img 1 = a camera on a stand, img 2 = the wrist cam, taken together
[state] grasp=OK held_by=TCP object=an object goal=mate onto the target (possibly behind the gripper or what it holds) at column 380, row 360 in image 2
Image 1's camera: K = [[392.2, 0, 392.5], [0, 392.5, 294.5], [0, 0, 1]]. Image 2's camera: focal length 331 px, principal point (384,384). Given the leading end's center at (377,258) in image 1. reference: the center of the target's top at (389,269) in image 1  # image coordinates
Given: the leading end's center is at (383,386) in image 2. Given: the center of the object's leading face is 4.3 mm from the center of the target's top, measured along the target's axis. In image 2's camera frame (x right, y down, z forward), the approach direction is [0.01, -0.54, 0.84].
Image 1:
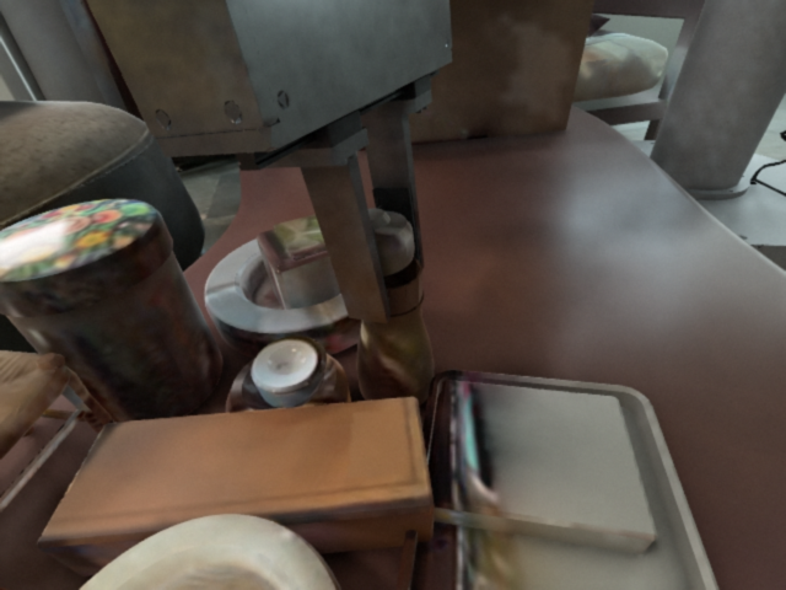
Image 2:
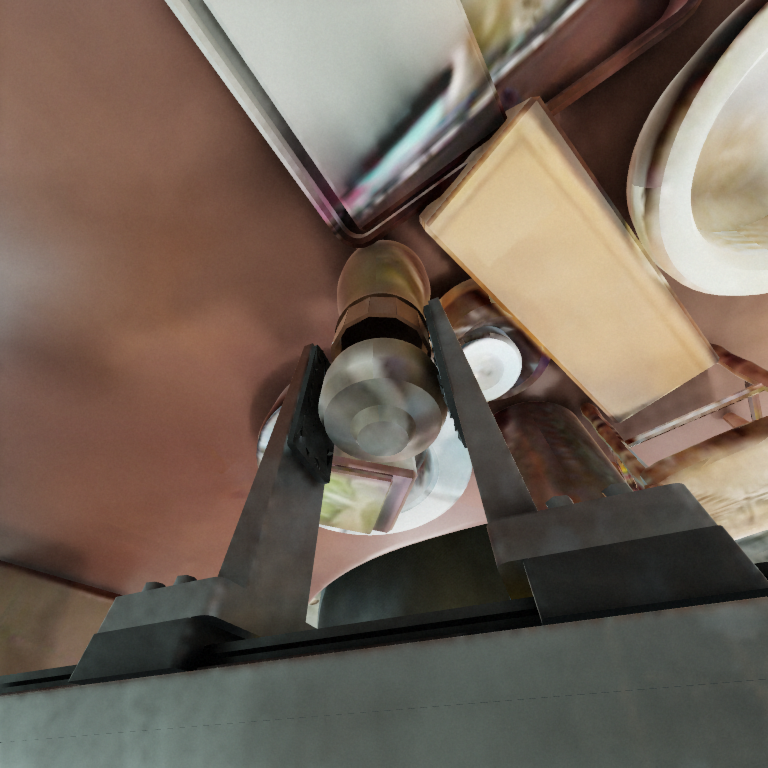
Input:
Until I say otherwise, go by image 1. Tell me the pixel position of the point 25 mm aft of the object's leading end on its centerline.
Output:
(369,216)
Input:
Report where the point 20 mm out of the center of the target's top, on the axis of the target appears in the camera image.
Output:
(386,237)
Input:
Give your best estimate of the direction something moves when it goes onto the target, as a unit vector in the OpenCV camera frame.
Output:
[0.05, 0.78, 0.62]
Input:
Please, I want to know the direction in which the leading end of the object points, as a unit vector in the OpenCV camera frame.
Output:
[0.13, 0.81, 0.57]
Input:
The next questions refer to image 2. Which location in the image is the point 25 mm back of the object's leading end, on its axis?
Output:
(382,436)
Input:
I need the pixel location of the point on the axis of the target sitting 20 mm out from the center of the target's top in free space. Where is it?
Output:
(379,391)
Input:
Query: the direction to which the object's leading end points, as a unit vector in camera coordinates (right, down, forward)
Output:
[0.00, -0.62, 0.79]
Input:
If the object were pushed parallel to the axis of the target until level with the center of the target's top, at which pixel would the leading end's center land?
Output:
(383,379)
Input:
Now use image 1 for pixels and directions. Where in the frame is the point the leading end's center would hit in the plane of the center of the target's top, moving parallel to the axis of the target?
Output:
(377,264)
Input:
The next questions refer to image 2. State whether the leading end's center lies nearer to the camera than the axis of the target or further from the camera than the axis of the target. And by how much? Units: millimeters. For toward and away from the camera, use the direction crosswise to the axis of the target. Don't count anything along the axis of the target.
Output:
Further, 8 mm
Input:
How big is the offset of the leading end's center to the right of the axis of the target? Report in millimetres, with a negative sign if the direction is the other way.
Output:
1
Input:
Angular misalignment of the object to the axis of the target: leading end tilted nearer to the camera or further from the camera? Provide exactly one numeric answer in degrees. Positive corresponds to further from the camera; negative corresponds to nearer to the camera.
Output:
-6
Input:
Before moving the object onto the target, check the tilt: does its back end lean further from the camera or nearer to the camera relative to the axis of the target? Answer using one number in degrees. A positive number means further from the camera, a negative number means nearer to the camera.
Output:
6
